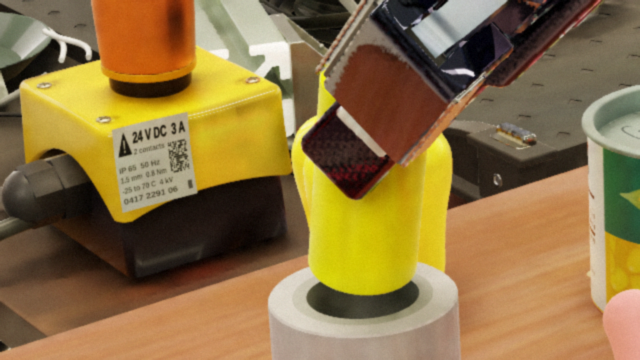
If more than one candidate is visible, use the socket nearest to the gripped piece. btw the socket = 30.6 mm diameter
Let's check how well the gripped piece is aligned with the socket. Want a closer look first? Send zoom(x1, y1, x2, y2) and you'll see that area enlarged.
zoom(200, 120, 440, 360)
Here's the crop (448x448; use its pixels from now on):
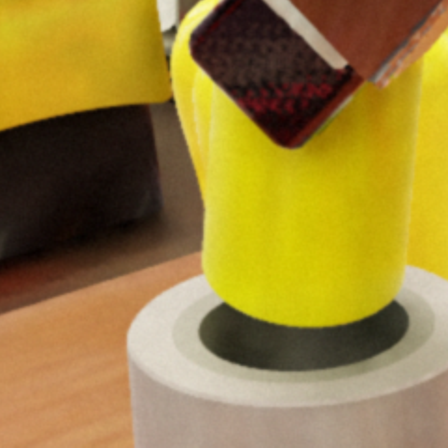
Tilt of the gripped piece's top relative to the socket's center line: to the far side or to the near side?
Near side
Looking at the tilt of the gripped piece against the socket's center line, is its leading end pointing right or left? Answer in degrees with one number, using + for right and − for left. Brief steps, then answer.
Leading end at (303, 268)
20 mm back along its center line: (311, 153)
If it were straight, that would be at (295, 140)
The difference has a component of 14.7 px right
At about 7.03 px/mm, that's 14.7 / 7.03 = 2.1 mm
Its top leans asin(2.1 / 20) = 6° that way, so its leading end points left
So: -6
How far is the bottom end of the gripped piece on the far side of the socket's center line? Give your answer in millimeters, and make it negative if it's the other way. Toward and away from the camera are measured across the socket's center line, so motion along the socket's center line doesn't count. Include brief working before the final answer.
Leading end at (303, 268), socket at (303, 326)
Gap along the axis ≈ 7.6 mm
Pushed straight in, it lands at (306, 316)
Its miss has a component of 9.2 px to the far side
Scale that way ≈ 2.88 px/mm
Offset = 9.2 / 2.88 = 3.2 mm
So: 3.2
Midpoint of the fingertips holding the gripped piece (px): (309, 37)
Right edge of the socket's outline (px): (409, 319)
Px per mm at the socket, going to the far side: 2.9
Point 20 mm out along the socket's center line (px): (296, 198)
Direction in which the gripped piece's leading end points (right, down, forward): [-0.05, 0.83, 0.55]
